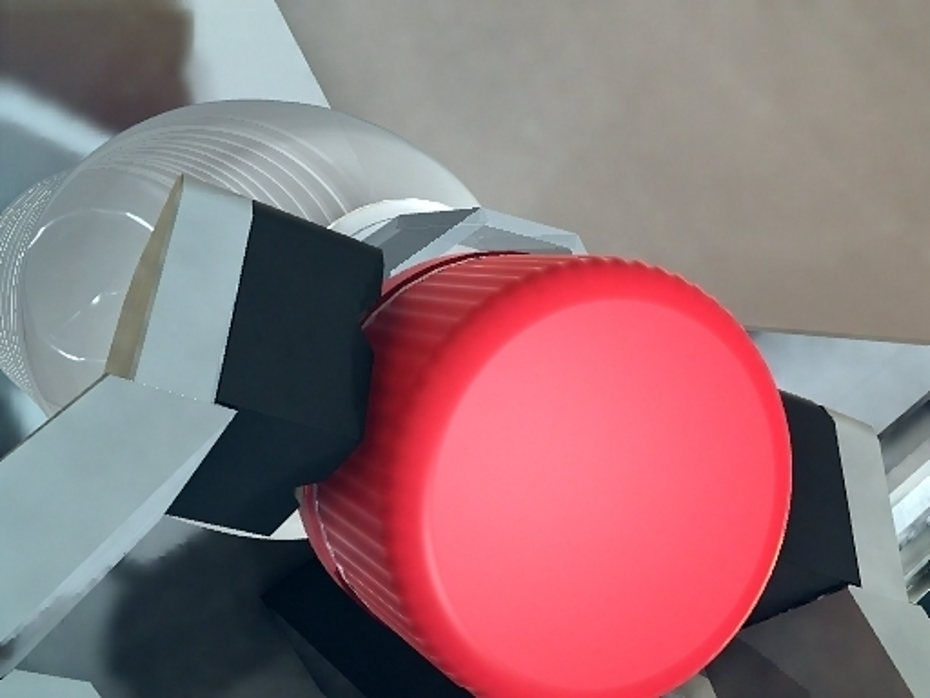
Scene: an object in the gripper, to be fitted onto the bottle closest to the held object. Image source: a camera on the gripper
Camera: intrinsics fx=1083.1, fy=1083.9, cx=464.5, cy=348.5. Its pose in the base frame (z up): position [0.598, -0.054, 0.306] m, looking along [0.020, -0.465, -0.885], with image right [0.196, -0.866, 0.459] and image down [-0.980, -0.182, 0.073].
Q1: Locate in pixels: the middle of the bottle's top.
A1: [504, 356]

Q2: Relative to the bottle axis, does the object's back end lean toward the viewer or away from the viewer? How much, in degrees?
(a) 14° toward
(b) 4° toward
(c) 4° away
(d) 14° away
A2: b

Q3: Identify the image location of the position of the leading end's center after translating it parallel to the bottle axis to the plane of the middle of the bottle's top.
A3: [449, 436]

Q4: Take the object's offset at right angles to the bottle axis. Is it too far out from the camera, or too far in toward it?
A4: Too far in toward the camera, 3.5 mm.

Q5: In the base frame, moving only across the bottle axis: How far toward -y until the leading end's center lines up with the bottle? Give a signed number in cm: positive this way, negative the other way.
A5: 0.38

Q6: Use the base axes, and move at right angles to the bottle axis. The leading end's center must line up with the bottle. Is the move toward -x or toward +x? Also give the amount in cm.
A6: +x, 0.77 cm

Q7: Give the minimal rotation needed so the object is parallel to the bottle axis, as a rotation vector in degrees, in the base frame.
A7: [4, 0, 0]

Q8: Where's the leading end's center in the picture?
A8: [479, 445]

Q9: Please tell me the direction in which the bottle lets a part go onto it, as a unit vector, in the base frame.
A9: [0.00, 0.00, -1.00]

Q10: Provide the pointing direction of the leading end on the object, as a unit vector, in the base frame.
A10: [0.01, -0.08, -1.00]

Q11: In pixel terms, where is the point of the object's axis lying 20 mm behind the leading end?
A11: [603, 491]

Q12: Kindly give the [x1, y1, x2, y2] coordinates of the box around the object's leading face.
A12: [290, 253, 643, 635]

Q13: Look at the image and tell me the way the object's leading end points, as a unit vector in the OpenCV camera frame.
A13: [-0.39, -0.07, 0.92]

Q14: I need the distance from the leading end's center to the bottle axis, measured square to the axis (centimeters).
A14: 0.86 cm
